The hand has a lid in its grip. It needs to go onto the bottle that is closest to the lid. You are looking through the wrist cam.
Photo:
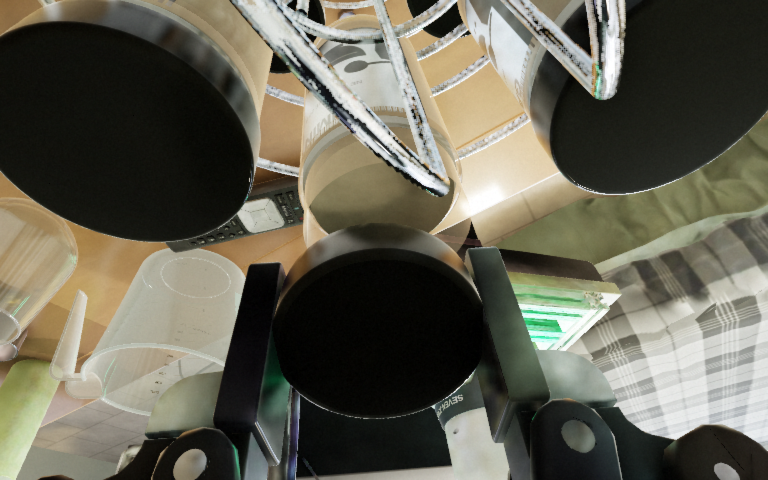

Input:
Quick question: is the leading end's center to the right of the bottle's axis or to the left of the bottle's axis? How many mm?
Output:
4.7 mm left

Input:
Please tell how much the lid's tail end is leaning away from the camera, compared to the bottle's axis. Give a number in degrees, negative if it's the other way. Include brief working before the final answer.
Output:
If it were straight, the lid would be seen about 55° from end-on
It's seen about 37° from end-on
Its tail end leans 55 - 37 = 18° nearer to the camera, so its leading end points further from the camera
=> -18

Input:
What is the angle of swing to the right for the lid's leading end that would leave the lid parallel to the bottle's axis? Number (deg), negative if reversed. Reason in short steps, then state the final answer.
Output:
Leading end at (378, 309)
10 mm back along its center line: (380, 338)
If it were straight, that would be at (382, 348)
The difference has a component of 0.6 px to the left
At about 4.67 px/mm, that's 0.6 / 4.67 = 0.1 mm
Its tail end leans asin(0.1 / 10) = 1° that way, so its leading end points to the right
=> -1

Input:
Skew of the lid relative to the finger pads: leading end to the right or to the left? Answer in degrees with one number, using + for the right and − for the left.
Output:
0

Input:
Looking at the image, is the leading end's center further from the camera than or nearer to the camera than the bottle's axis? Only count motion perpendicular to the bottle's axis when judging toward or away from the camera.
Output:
further

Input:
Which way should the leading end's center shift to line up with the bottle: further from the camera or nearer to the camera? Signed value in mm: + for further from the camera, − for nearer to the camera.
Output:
-11.6

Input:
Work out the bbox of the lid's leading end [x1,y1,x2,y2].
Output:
[279, 221, 474, 380]

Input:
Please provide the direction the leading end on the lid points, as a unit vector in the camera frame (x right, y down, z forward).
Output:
[-0.06, -0.46, 0.89]

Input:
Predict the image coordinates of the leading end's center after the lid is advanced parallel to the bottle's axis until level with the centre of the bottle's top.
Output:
(369, 234)

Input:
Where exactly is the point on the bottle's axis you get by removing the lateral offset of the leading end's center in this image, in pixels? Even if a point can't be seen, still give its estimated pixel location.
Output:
(395, 275)
